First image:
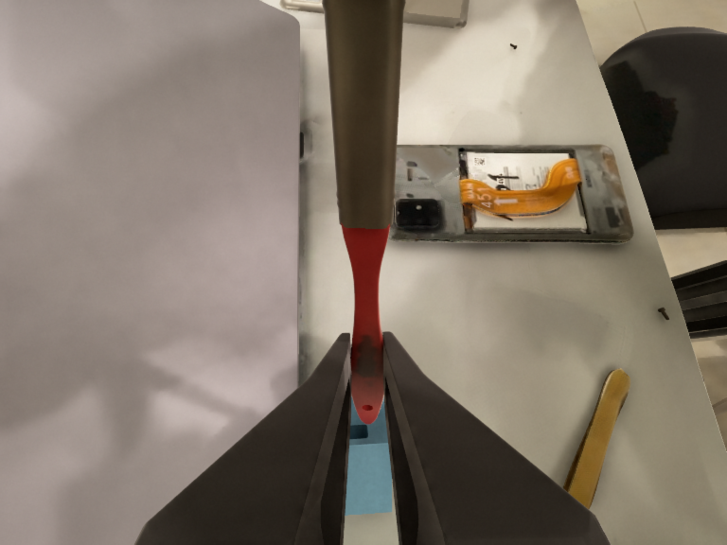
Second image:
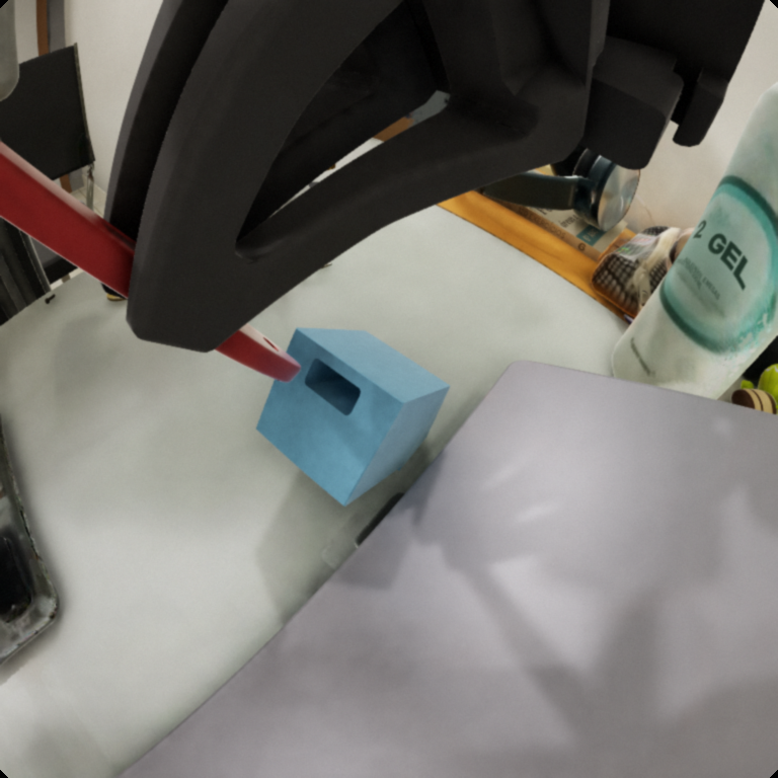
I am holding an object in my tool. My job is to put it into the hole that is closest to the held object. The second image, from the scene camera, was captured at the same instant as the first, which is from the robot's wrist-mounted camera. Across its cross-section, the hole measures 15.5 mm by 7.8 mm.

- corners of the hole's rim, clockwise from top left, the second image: (315, 356), (362, 390), (348, 417), (303, 382)
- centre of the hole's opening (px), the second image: (331, 386)
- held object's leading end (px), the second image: (293, 372)
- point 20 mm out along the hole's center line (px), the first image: (347, 391)
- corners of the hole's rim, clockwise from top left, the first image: (331, 426), (367, 424), (368, 438), (330, 440)
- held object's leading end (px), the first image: (368, 419)
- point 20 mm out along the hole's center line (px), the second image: (275, 397)
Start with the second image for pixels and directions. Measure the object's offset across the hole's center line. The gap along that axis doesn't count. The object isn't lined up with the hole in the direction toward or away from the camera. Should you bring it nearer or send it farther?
Nearer
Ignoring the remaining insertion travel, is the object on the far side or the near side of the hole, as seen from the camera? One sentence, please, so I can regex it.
It is on the far side.
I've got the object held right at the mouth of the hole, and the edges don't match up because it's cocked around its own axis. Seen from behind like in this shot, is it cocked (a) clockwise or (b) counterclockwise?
a
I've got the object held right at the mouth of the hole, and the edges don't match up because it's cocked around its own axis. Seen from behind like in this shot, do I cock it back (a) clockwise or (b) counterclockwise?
b
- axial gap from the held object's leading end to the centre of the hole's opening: 5.7 mm
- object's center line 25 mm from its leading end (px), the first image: (367, 387)
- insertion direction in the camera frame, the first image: [0.03, 0.96, 0.29]
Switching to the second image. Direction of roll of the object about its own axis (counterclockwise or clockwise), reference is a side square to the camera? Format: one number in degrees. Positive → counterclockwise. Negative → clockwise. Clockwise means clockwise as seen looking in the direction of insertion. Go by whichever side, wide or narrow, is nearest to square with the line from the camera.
-13
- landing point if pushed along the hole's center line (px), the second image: (307, 370)
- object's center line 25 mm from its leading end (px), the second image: (234, 335)
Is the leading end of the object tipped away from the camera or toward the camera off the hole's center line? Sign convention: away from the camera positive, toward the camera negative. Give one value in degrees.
+16
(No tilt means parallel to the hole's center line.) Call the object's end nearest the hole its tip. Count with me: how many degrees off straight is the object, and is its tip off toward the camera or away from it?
16 degrees, away from the camera.
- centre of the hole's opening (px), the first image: (349, 432)
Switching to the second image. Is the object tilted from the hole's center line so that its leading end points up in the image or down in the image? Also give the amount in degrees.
18° down
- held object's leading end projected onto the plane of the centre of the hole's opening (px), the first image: (368, 430)
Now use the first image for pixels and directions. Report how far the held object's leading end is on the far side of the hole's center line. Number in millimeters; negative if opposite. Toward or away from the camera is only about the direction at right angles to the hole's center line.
+0.4
